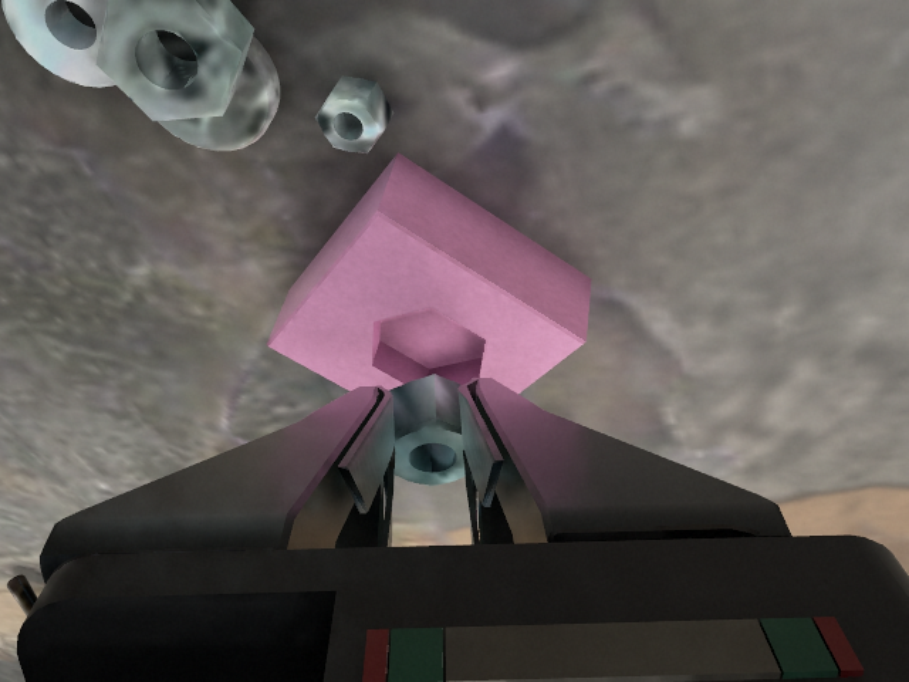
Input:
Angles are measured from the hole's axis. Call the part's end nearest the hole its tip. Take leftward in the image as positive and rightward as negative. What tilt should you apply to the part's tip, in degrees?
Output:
-11°
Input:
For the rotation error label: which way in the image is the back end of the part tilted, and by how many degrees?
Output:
Right, 11°
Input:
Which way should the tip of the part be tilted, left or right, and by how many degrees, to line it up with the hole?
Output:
Right, 11 degrees
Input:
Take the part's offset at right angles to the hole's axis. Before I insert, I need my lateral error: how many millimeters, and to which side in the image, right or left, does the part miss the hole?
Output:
3 mm, right
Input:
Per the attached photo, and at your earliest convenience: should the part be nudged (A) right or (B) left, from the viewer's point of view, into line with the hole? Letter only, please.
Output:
B
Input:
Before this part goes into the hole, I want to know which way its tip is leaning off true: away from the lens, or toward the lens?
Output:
Away from the lens
